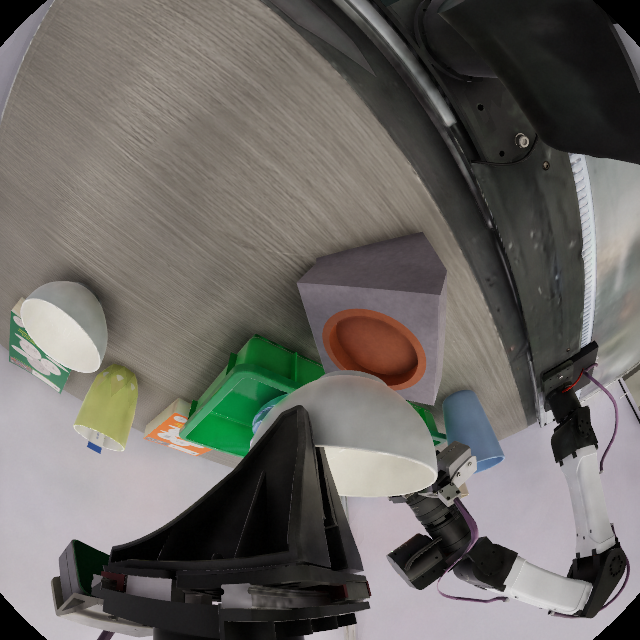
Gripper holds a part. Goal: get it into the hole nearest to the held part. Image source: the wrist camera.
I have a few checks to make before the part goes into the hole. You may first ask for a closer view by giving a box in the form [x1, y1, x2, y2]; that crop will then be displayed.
[240, 250, 480, 490]
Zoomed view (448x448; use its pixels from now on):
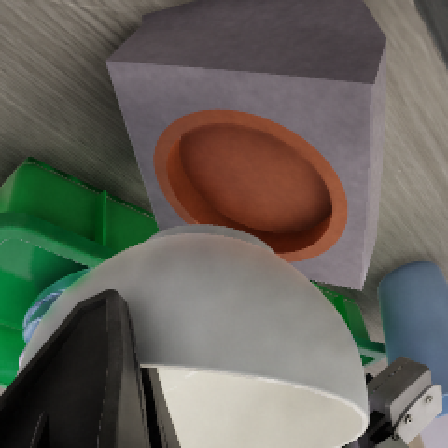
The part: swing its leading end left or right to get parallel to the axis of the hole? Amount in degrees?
Right, 18°
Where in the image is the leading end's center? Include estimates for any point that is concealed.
[208, 263]
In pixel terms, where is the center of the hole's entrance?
[246, 194]
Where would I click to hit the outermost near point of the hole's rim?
[275, 136]
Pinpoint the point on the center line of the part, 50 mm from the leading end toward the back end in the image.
[193, 382]
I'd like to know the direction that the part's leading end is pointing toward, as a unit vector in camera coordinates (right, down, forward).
[0.17, -0.70, 0.70]
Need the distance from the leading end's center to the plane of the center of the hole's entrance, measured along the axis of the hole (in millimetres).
40.5 mm
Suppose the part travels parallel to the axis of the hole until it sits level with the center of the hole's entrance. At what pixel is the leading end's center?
[245, 194]
